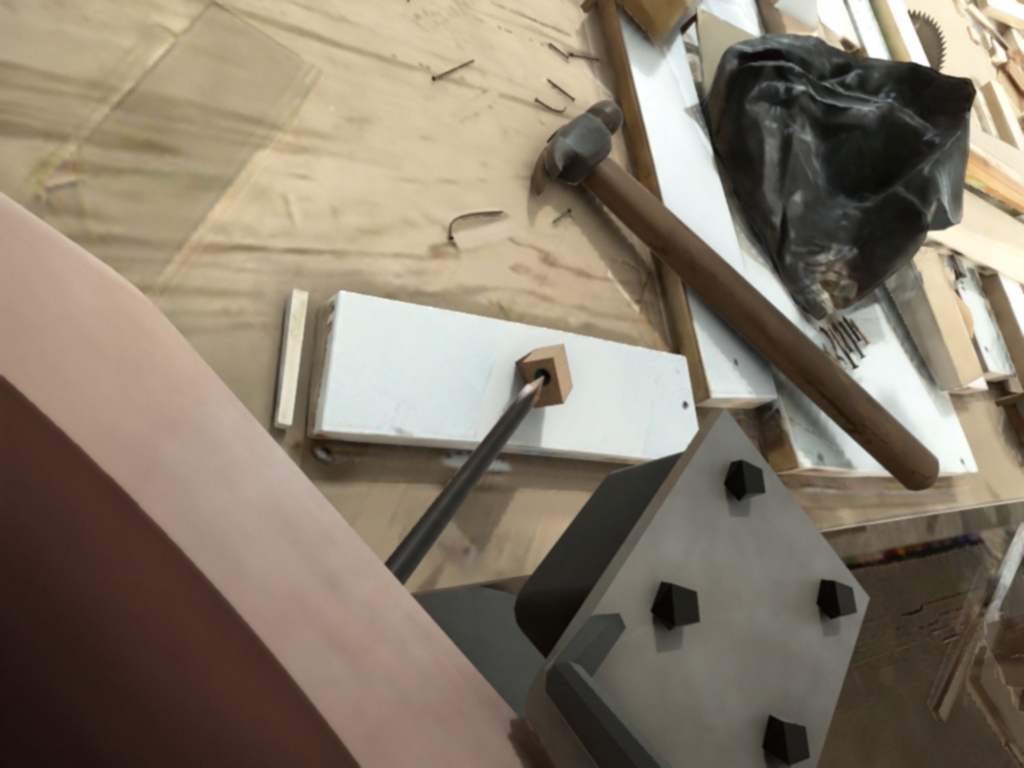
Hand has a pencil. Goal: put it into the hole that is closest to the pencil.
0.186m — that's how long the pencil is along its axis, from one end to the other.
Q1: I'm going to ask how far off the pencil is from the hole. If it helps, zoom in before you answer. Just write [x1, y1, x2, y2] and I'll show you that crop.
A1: [490, 330, 590, 430]
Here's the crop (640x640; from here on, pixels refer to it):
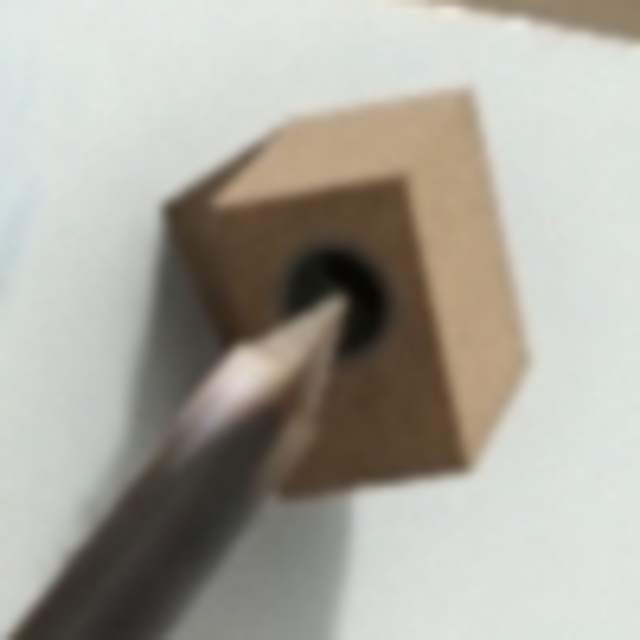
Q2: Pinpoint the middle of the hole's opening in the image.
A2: (335, 301)
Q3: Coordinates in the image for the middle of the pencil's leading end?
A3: (340, 302)
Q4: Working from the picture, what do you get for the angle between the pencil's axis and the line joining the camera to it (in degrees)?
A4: 31 degrees
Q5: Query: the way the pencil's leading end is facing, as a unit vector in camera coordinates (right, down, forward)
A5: [0.36, -0.42, 0.83]
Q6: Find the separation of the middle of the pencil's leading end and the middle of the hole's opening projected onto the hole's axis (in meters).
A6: 0.0089 m
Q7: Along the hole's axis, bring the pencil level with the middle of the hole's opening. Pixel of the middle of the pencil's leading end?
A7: (365, 268)
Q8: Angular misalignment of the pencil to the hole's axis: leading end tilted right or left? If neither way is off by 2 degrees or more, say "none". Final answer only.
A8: right
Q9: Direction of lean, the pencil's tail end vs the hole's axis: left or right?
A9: left
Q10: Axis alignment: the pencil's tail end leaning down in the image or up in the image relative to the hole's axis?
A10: down
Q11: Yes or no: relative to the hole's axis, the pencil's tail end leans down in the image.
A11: yes
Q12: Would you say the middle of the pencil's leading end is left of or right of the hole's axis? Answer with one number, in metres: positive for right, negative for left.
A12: 0.0019
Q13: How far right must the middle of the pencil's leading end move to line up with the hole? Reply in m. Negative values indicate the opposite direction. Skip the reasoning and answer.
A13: -0.0019
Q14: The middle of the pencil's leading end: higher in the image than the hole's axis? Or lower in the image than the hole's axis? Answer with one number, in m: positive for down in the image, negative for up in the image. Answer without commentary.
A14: -0.0024
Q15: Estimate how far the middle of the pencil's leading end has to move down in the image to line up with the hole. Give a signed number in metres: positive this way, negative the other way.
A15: 0.0024
